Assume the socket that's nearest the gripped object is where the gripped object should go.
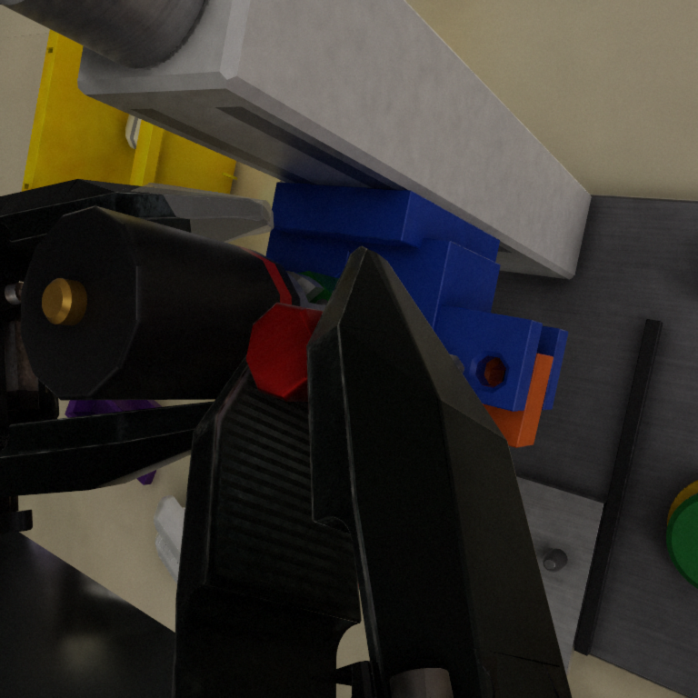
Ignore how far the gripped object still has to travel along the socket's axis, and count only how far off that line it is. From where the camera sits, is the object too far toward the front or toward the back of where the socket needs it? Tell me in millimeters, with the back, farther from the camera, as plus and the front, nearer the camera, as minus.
+4 mm

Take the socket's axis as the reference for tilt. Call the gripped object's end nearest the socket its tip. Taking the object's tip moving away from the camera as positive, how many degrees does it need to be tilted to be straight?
3.1°

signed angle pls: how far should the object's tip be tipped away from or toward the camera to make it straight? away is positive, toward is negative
+3.1°

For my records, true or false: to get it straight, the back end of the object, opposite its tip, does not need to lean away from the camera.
True
